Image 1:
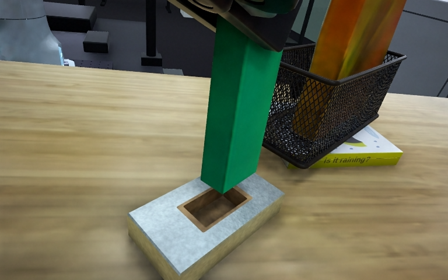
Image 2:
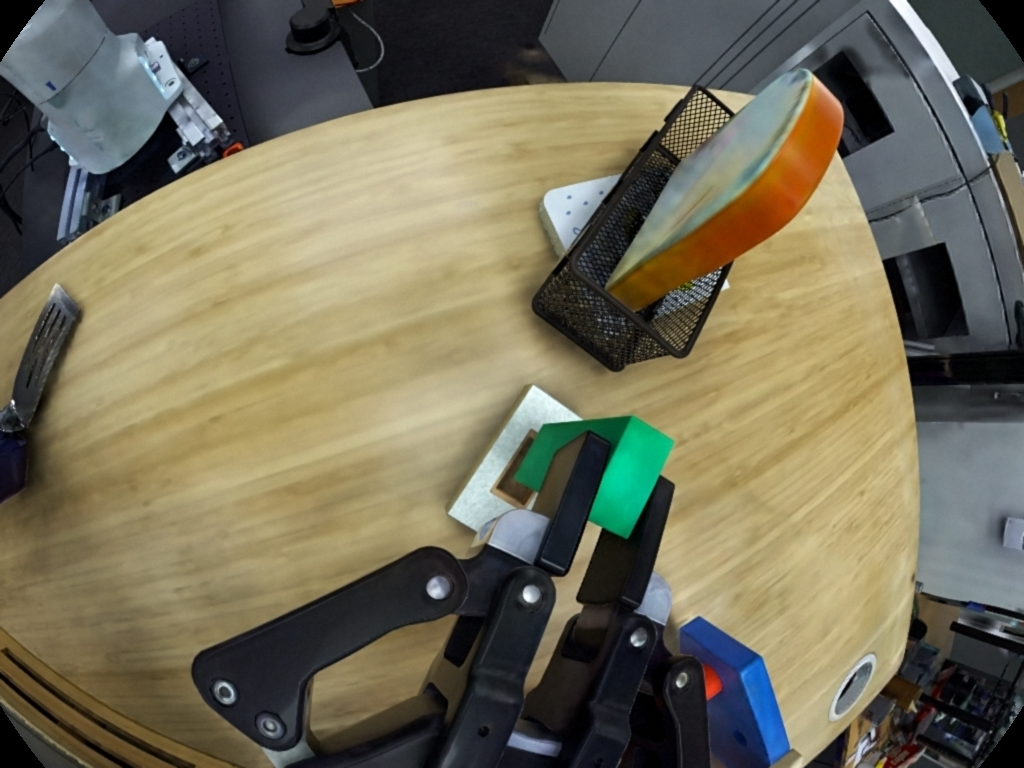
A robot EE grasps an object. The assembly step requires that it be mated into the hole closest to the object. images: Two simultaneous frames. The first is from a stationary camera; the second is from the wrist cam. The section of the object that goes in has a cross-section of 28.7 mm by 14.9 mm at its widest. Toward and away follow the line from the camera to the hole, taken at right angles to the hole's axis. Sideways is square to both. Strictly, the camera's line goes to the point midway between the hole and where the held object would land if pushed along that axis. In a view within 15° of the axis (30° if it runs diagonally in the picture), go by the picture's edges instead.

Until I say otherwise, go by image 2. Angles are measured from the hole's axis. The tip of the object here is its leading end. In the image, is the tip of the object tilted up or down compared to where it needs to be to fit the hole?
down
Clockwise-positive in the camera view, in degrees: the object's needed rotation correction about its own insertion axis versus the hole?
4°
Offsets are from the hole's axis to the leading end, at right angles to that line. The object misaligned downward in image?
No
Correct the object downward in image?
Yes
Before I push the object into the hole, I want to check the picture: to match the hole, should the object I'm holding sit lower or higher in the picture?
lower
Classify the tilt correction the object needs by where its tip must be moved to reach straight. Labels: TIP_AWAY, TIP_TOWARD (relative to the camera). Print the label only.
TIP_TOWARD
